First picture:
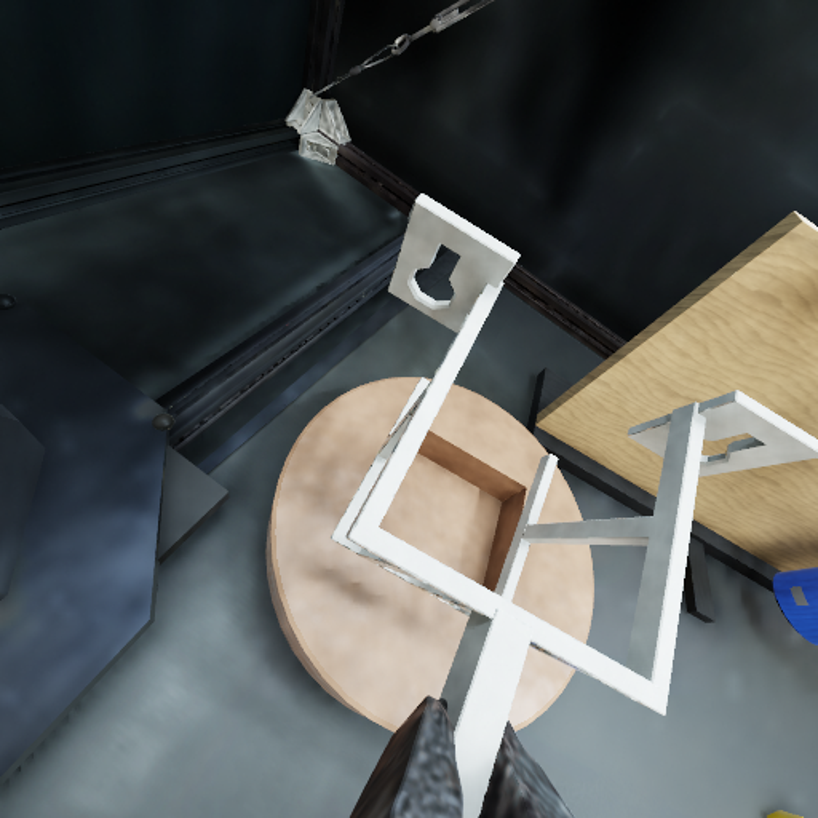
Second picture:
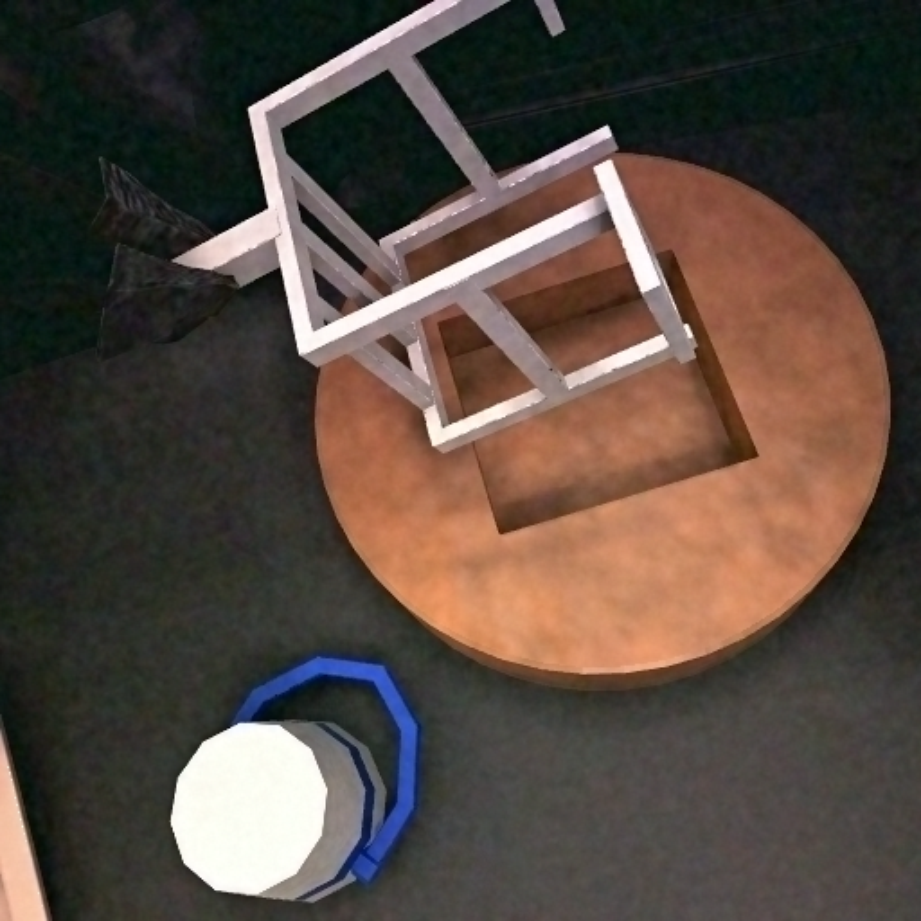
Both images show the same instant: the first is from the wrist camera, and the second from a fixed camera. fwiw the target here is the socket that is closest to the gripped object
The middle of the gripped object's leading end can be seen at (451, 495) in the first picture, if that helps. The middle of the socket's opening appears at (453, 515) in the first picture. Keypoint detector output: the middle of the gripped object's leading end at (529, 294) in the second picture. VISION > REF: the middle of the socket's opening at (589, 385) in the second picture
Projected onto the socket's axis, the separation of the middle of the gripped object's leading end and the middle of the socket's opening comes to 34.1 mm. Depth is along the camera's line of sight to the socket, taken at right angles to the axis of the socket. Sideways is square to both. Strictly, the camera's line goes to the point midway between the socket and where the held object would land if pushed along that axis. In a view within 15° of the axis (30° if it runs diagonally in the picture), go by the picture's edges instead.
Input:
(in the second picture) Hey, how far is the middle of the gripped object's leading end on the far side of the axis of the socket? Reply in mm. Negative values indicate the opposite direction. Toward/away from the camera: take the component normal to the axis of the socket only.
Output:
13.4

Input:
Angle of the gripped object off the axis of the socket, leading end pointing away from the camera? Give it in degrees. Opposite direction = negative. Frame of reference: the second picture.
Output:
2

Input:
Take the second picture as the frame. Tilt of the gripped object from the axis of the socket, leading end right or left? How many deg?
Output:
15 deg right

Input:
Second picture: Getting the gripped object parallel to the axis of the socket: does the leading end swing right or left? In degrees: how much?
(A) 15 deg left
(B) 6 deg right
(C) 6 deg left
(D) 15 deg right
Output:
A

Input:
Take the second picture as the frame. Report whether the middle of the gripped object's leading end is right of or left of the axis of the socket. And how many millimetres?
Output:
13.7 mm left

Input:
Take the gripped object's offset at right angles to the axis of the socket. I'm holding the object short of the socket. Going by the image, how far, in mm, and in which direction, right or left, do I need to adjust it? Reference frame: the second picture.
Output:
13.7 mm, right
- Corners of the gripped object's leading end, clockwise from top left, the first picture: (417, 383), (548, 461), (492, 630), (328, 538)
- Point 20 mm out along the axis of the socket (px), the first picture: (473, 502)
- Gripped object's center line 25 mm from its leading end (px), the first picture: (477, 487)
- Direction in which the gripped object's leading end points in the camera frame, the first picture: [-0.25, 0.33, 0.91]
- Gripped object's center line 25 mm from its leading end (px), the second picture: (495, 251)
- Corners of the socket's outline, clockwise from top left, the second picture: (436, 322), (671, 248), (759, 457), (498, 535)
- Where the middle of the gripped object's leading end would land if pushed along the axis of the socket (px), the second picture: (538, 352)
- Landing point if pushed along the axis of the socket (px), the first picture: (418, 519)
